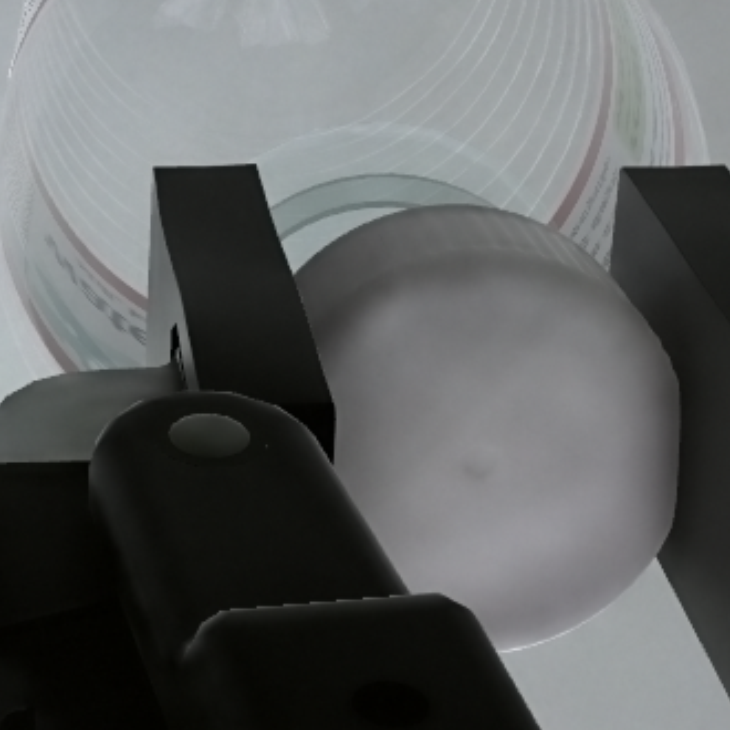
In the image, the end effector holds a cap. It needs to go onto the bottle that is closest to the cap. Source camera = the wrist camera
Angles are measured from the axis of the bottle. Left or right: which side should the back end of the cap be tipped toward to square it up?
Left
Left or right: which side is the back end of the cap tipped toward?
Right
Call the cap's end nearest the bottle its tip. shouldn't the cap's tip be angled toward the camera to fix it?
yes
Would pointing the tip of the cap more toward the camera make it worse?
No
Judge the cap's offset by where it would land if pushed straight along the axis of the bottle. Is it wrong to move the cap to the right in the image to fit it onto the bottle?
Yes
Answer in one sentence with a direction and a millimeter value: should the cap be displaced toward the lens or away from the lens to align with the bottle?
It should be displaced 2.1 mm away from the lens.
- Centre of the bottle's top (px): (381, 363)
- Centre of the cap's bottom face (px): (446, 403)
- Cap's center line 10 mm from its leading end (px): (477, 456)
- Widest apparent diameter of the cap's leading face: 414 px
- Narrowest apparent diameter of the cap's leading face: 386 px
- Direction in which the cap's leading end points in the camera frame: [-0.01, -0.20, 0.98]
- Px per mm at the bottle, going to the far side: 12.8
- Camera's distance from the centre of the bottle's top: 18.1 cm
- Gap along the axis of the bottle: 14.5 mm
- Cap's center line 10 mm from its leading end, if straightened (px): (465, 465)
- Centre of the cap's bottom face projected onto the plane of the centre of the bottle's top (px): (421, 324)
